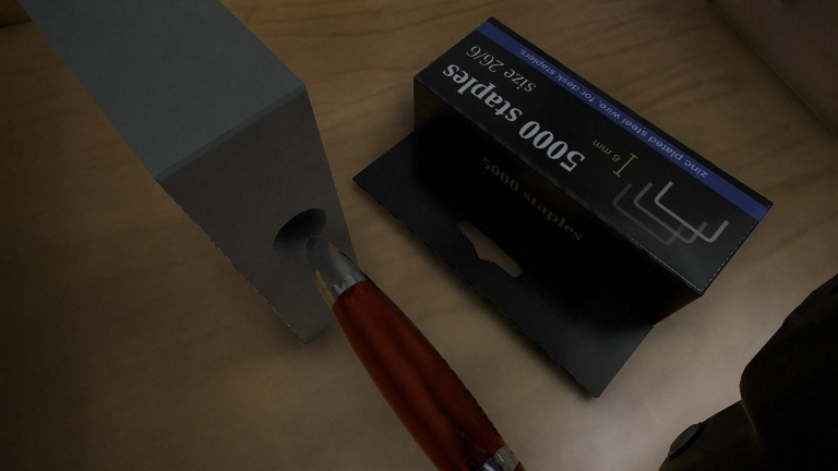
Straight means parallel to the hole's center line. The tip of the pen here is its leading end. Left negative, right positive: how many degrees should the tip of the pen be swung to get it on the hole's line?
-4°
